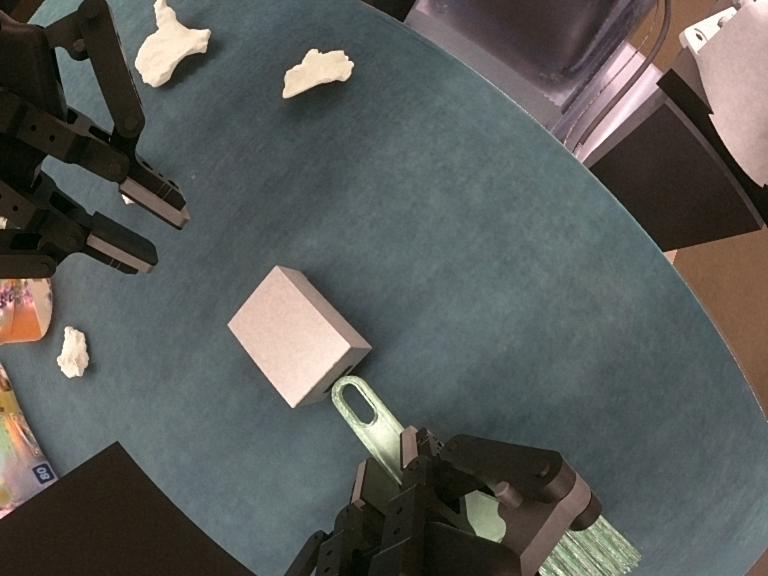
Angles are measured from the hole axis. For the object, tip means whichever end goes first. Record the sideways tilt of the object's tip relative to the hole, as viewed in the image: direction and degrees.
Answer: Right, 6°
